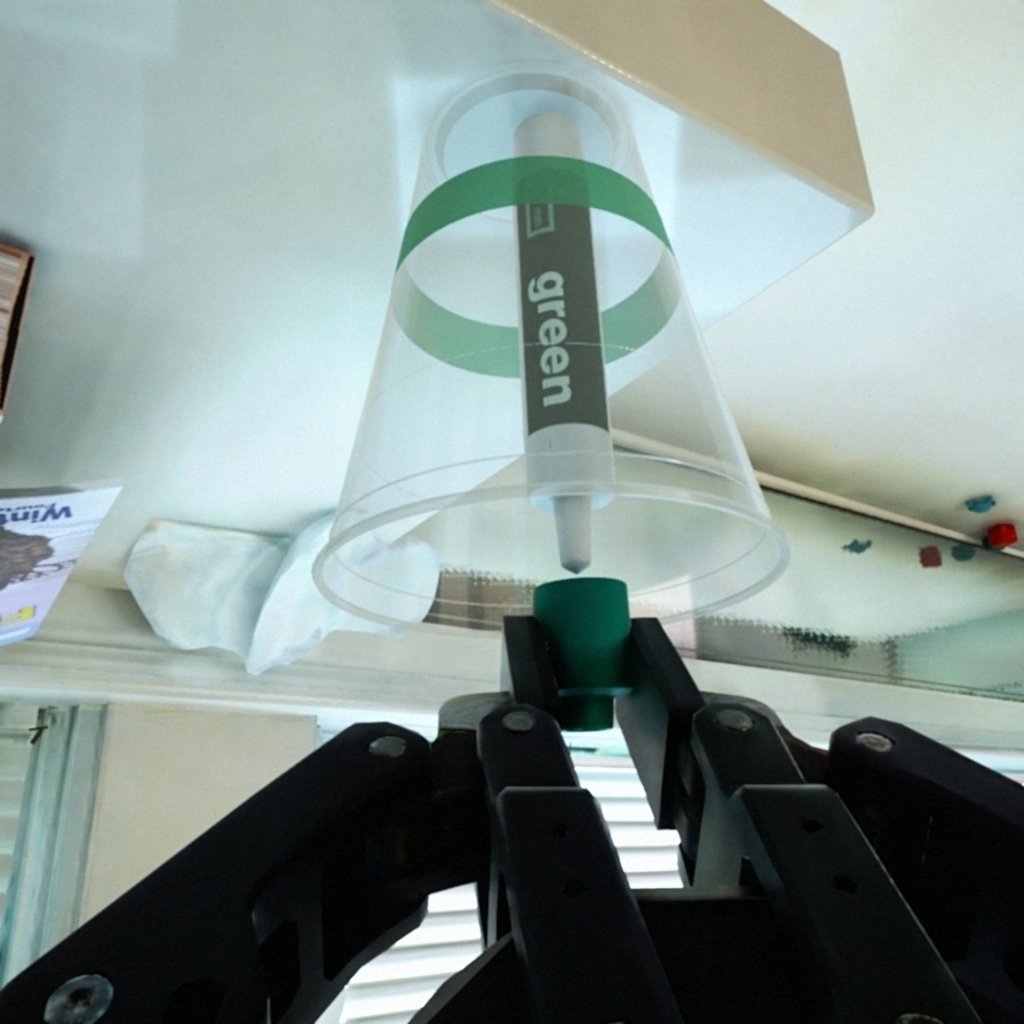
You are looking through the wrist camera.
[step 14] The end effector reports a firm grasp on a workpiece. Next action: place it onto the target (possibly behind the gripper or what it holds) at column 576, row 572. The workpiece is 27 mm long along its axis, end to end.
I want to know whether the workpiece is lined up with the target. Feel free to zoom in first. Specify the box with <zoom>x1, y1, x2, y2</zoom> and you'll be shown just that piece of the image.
<zoom>420, 560, 660, 800</zoom>
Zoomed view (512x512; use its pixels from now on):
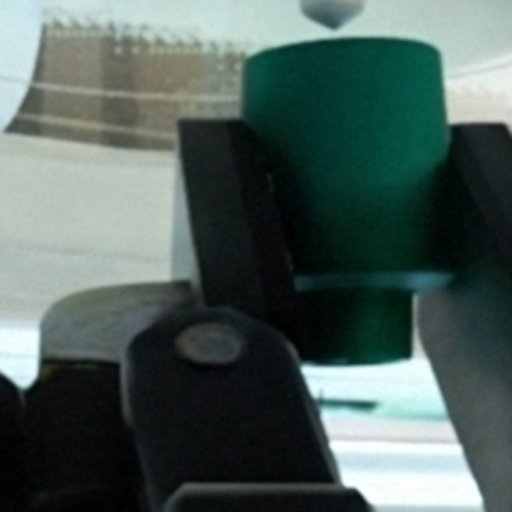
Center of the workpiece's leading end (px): [340, 55]
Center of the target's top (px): [333, 25]
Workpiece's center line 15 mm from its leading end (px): [346, 221]
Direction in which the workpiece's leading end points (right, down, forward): [-0.01, -0.95, 0.31]
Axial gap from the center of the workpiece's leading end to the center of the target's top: 2.3 mm
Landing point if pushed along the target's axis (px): [338, 31]
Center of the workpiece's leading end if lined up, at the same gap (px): [335, 49]
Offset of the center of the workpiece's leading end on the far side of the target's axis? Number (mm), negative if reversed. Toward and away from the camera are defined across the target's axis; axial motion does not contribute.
1.7
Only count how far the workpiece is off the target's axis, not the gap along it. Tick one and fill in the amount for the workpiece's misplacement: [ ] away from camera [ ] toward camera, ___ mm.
Away from camera, 1.7 mm
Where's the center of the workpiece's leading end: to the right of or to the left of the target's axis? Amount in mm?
0.4 mm right
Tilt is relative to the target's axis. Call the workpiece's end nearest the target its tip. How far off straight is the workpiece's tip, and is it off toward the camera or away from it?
4°, toward the camera
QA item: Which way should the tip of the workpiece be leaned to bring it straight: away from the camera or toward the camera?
The tip should be leaned 4° away from the camera.
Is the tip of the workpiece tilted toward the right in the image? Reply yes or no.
yes
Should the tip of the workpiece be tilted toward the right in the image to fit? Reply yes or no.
no
